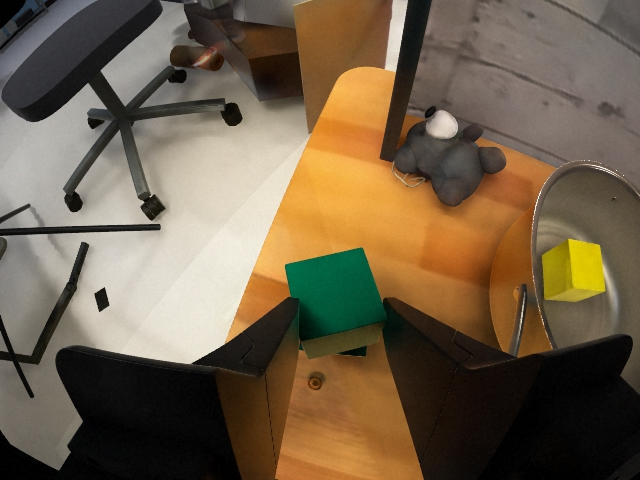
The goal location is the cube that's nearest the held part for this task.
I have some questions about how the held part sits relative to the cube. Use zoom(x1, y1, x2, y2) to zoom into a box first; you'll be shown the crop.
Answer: zoom(280, 250, 410, 380)
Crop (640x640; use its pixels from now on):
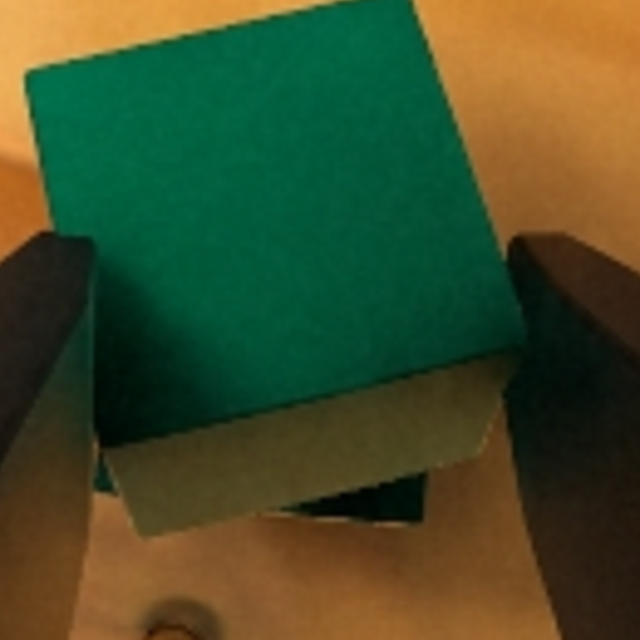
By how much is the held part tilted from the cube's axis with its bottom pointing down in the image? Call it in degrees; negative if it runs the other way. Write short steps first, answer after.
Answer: Bottom at [268, 342]
20 mm back along its center line: [266, 252]
If it were straight, that would be at [268, 310]
The difference has a component of 59.3 px up in the image
At about 13.44 px/mm, that's 59.3 / 13.44 = 4.4 mm
Its tail end leans asin(4.4 / 20) = 13° that way, so its bottom points down in the image
So: +13
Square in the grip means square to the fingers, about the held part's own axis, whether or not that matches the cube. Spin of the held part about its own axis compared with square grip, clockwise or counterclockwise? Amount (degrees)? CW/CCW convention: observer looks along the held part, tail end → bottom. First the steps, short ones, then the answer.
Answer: Across its bottom, its midline runs from [100, 380] to [432, 301]
Square in the fingers, that would run from [97, 344] to [439, 336]
So it's rolled about 13° counterclockwise
So: 13° counterclockwise
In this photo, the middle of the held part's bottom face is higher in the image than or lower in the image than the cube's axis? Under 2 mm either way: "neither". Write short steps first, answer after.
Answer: Bottom at [268, 342], cube at [274, 348]
Gap along the axis ≈ 5.3 mm
Pushed straight on, it lands at [268, 349]
Its miss has a component of 1.4 px down in the image
Scale that way ≈ 11.11 px/mm
Offset = 1.4 / 11.11 = 0.1 mm
So: neither
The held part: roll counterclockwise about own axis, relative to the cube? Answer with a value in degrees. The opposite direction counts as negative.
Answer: +20
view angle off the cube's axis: 7°
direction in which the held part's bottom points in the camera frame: [0.05, 0.56, 0.83]
